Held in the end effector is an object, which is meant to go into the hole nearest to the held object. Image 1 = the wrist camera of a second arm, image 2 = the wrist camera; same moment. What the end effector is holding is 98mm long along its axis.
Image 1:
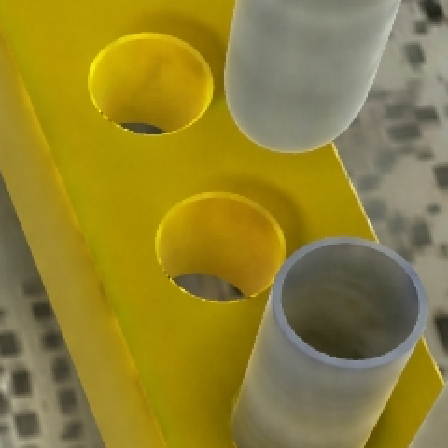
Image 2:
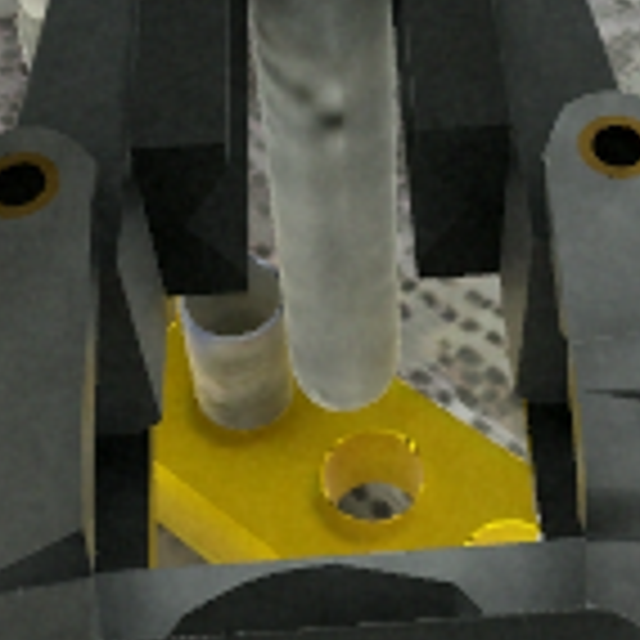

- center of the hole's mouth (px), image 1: (220, 246)
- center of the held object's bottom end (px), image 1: (288, 107)
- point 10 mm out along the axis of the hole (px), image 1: (234, 198)
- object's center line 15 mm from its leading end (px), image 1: (311, 22)
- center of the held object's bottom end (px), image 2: (346, 381)
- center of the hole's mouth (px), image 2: (373, 474)
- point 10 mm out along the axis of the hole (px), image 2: (371, 442)
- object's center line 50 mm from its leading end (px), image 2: (328, 120)
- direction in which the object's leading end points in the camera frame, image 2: [0.02, 0.78, 0.62]
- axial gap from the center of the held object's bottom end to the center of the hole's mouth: 28.2 mm
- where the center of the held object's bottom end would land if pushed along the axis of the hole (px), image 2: (353, 475)
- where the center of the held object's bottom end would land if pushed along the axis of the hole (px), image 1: (242, 257)

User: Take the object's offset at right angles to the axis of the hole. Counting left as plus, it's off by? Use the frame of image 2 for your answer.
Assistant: 3.3 mm

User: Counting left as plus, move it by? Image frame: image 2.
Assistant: -3.3 mm

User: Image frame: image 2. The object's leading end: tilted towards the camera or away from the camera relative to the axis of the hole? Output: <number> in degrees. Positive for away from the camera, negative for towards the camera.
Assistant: -7.4

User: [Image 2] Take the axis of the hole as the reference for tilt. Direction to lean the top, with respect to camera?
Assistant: Toward the camera.

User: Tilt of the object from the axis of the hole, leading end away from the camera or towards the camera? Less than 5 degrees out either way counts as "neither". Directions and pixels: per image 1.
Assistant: away
